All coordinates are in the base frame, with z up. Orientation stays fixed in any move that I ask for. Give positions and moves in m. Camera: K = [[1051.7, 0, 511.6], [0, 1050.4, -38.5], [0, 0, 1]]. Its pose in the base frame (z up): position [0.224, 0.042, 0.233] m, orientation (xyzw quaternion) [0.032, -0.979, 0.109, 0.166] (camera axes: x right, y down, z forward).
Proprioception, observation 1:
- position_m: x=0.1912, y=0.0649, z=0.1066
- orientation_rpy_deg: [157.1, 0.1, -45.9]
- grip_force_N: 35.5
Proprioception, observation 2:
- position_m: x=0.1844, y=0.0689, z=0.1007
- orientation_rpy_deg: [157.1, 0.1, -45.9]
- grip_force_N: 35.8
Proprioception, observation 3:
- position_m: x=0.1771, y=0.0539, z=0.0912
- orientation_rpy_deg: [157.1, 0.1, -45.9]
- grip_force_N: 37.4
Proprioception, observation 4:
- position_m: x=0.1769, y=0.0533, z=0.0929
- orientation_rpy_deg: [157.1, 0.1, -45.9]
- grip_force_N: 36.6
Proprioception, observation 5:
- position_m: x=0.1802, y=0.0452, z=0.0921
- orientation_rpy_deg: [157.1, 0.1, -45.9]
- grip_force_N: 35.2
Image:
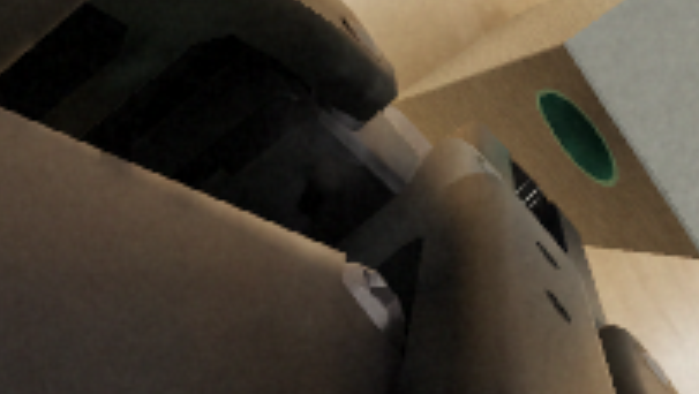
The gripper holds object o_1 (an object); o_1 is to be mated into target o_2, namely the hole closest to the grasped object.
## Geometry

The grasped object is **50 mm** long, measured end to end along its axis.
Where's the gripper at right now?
x=0.1802, y=0.0452, z=0.0921
